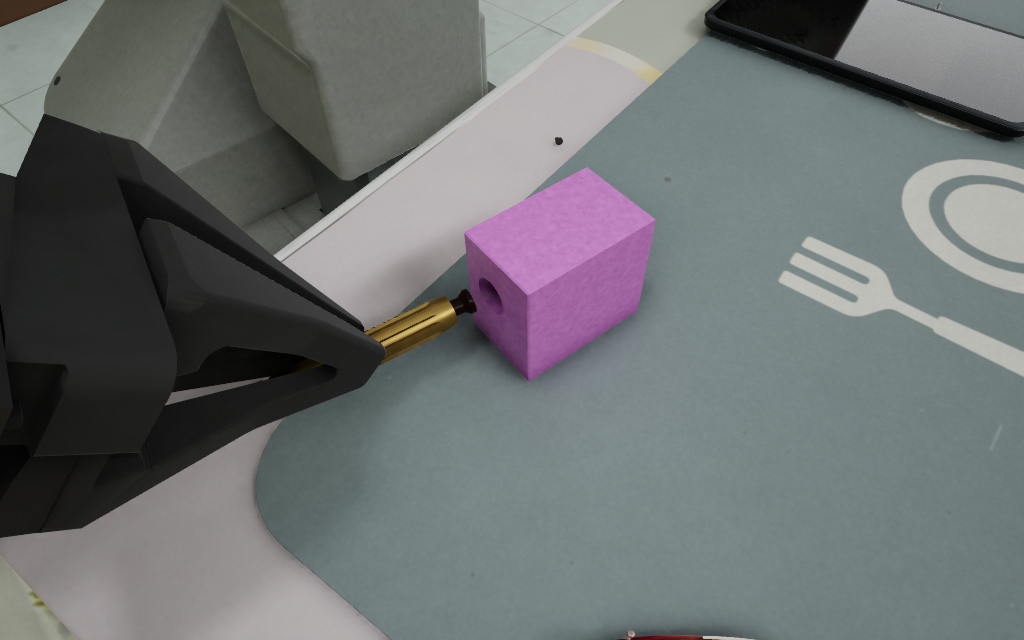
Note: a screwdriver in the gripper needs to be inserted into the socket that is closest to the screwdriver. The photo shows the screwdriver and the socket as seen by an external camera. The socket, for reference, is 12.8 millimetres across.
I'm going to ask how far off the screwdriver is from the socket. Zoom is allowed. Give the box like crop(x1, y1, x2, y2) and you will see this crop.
crop(360, 180, 550, 370)
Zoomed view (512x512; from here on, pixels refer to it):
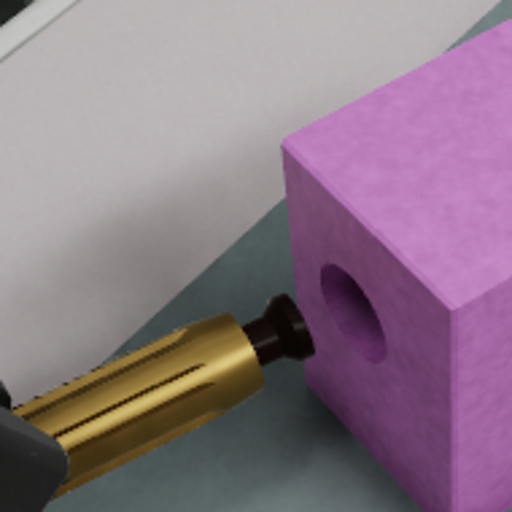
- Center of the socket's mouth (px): (352, 313)
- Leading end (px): (299, 323)
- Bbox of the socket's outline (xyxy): [319, 262, 387, 363]
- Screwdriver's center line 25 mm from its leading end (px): (95, 423)
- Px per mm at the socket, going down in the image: 8.9
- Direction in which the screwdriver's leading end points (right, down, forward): [0.86, -0.44, 0.27]
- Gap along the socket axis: 6.1 mm
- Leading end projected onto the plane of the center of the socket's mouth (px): (344, 297)
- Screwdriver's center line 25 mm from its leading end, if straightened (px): (106, 434)
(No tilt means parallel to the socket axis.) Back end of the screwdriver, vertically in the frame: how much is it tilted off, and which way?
3.7°, up
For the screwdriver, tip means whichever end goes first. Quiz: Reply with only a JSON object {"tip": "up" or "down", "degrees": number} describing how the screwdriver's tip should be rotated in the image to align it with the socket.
{"tip": "up", "degrees": 3.7}
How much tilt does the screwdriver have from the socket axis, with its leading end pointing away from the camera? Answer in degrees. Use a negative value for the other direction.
-5.7
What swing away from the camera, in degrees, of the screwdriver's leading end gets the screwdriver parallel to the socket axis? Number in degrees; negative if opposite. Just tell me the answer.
5.7
